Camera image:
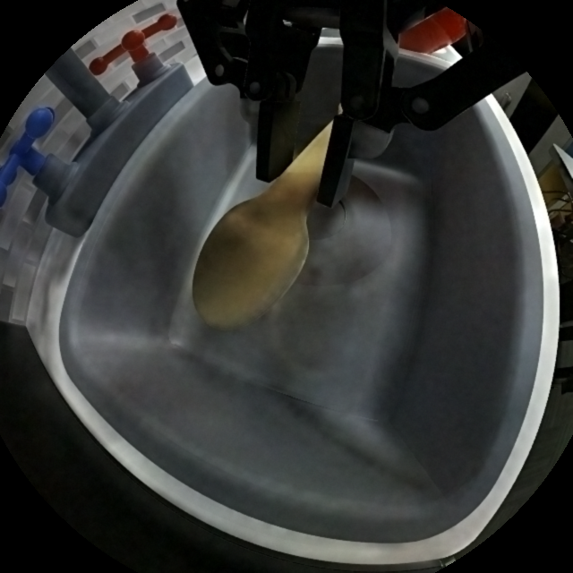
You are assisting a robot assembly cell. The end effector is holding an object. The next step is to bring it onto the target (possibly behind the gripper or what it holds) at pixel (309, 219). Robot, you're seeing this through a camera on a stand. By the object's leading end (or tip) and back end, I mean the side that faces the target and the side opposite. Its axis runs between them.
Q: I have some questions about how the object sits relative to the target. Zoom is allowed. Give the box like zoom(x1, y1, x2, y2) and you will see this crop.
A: zoom(160, 100, 460, 400)
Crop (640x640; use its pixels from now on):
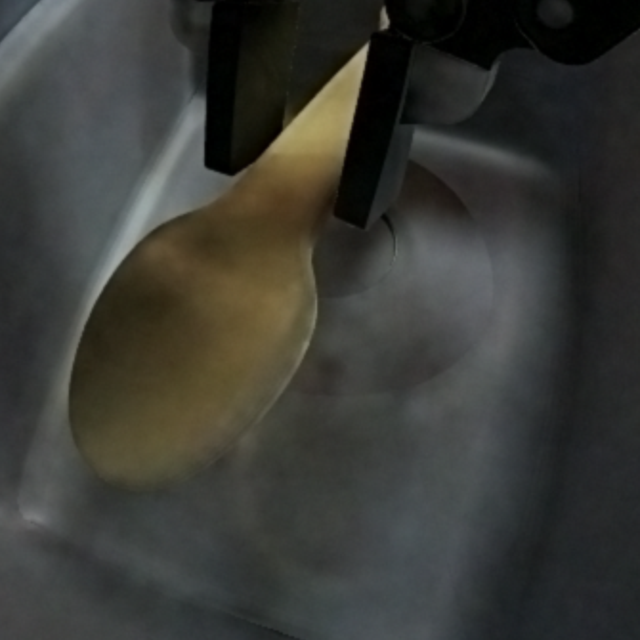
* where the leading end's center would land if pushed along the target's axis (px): x=333, y=250
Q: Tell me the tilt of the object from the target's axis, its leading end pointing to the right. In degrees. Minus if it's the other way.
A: -1
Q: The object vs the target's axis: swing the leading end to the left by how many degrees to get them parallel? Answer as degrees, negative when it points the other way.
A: -1
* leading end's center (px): x=326, y=173
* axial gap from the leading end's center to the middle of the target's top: 34 mm
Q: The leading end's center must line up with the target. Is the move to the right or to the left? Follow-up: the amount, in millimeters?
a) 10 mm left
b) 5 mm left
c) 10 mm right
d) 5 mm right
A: b
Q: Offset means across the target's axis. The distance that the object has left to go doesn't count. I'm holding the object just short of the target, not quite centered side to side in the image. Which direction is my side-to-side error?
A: Rightward.
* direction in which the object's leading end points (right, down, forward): [0.14, 0.25, 0.96]
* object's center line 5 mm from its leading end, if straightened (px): x=325, y=159
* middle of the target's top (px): x=317, y=253
